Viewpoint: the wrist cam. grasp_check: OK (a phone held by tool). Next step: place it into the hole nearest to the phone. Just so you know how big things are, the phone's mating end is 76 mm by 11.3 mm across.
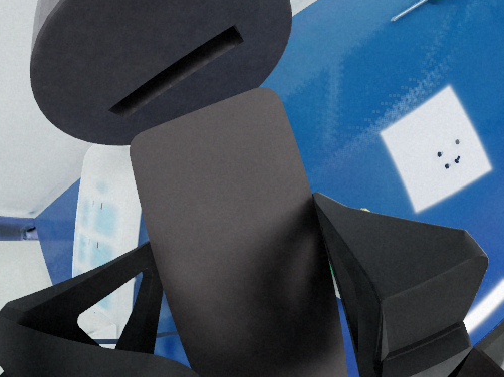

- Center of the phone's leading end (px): (198, 114)
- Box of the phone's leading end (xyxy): [133, 84, 267, 138]
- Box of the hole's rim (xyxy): [107, 24, 243, 118]
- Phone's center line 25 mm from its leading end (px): (212, 165)
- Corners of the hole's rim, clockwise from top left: (107, 110), (235, 24), (243, 41), (125, 118)
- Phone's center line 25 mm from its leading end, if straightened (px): (219, 160)
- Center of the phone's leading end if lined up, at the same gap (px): (191, 116)
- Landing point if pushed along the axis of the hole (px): (179, 73)
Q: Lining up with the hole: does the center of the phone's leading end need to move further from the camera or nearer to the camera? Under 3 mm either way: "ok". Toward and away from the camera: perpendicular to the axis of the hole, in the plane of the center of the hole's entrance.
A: ok
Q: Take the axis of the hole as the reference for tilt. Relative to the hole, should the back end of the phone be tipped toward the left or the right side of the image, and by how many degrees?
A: Toward the right side, 9 degrees
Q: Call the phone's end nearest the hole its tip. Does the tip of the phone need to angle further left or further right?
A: Further left
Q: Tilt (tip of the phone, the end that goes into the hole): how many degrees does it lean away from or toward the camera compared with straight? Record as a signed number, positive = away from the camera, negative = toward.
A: -10°
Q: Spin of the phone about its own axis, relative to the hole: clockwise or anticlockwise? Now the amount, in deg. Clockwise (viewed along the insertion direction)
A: 1° clockwise
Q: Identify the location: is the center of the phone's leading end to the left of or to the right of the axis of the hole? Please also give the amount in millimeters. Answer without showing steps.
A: 3.1 mm right
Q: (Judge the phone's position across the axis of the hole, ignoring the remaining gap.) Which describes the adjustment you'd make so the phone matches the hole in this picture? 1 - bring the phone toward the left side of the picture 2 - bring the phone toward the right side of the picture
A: 1
